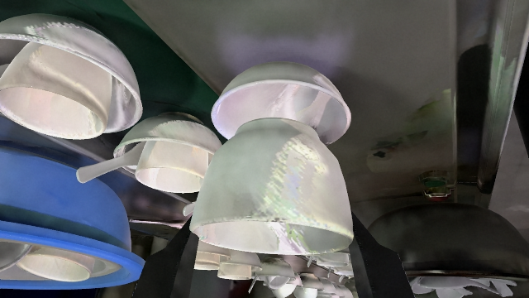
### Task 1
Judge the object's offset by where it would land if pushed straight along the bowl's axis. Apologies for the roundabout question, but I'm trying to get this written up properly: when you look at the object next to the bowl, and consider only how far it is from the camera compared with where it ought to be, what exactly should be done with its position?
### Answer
Move it farther from the camera

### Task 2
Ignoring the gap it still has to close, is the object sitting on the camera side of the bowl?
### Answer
Yes

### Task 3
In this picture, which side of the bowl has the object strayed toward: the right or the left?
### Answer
It has strayed toward the left.

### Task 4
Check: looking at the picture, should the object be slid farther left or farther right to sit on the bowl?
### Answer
Farther right
